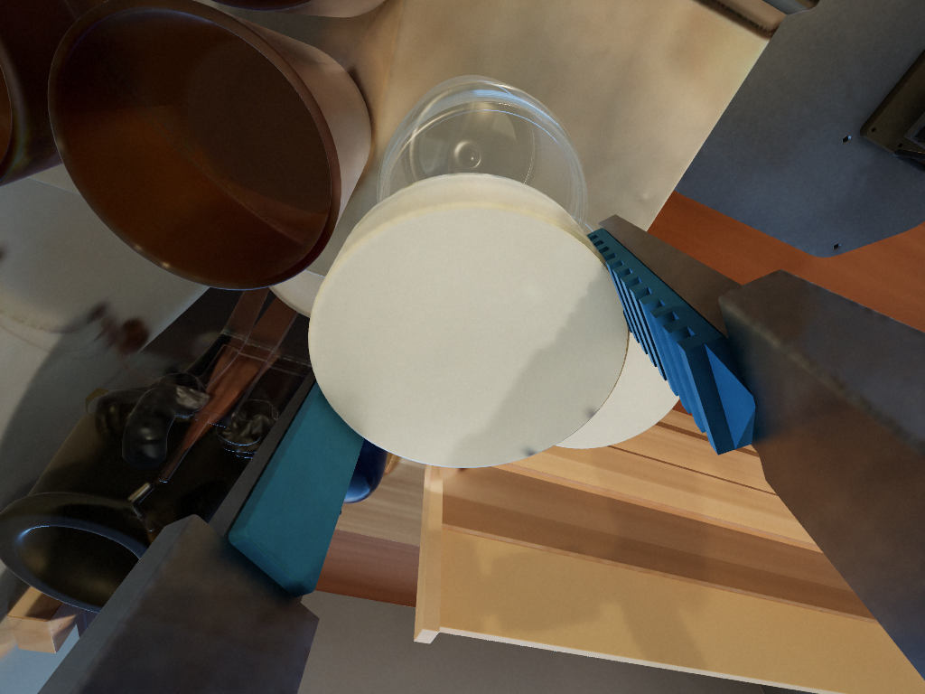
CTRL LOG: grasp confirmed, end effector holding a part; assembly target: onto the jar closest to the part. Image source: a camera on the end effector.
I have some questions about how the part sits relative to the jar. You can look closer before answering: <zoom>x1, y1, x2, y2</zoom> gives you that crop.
<zoom>200, 0, 700, 500</zoom>
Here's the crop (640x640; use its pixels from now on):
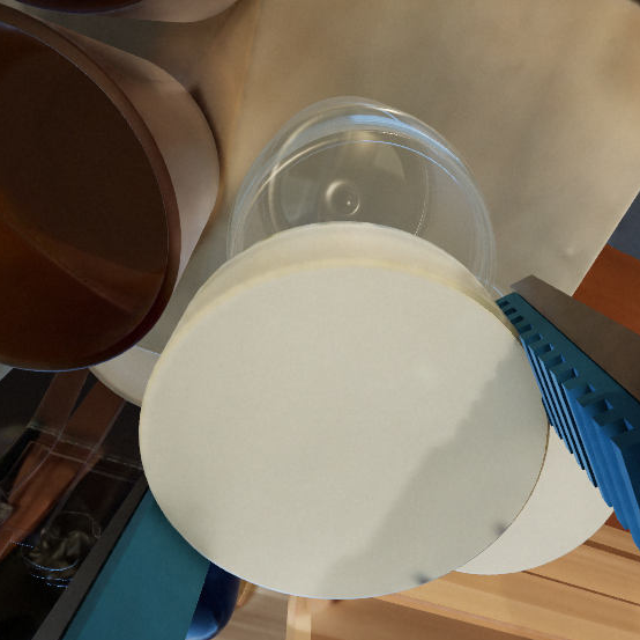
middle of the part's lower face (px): [341, 398]
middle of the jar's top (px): [362, 282]
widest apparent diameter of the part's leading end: 342 px
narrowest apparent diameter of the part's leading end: 303 px
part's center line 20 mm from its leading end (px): [345, 463]
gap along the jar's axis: 26.1 mm
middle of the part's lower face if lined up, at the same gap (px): [372, 330]
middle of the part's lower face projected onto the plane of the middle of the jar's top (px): [337, 341]

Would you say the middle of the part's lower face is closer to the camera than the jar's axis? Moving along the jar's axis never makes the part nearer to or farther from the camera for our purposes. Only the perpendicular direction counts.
no

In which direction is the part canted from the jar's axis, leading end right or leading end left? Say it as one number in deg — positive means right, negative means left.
0

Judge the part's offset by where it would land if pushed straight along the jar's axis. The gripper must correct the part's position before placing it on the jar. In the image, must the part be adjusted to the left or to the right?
To the right

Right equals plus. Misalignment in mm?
-6.8 mm
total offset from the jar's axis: 14.0 mm
